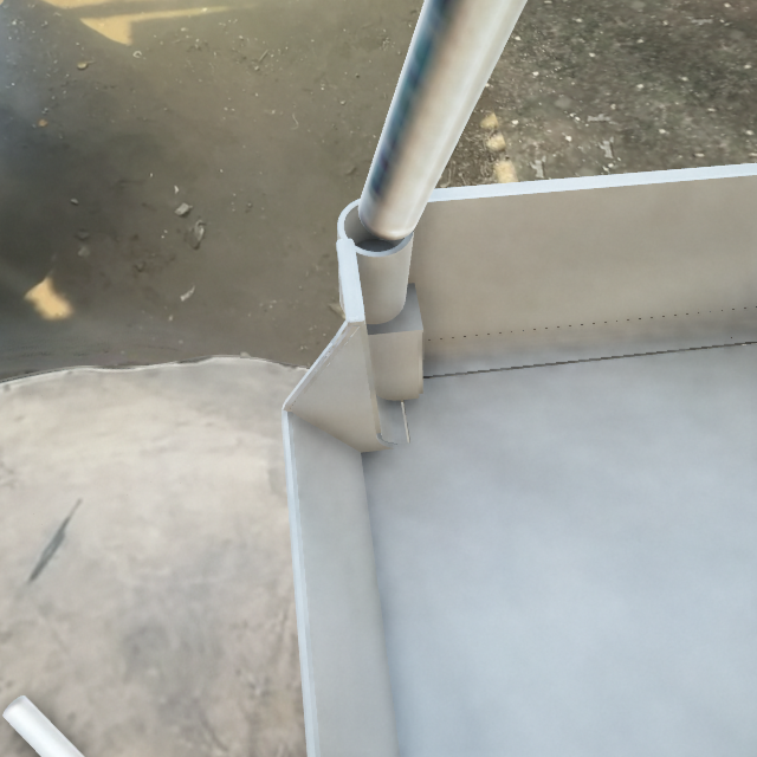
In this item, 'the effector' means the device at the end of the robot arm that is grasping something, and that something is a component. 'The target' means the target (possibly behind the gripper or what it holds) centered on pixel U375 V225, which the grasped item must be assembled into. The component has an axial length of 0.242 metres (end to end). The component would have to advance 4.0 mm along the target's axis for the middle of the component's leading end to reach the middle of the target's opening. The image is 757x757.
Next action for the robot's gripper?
Swing the component's top 10 deg left and 7 deg away from the camera, pivoting on its lower end. Shift the component 2.7 mm left. Then slide it straight in.
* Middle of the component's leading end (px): [387, 213]
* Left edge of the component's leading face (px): [357, 208]
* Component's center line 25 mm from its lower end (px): [415, 145]
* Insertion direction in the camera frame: [-0.03, 0.45, 0.89]
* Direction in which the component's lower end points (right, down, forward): [-0.21, 0.31, 0.93]
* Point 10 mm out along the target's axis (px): [377, 196]
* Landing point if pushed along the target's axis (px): [387, 224]
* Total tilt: 13 deg
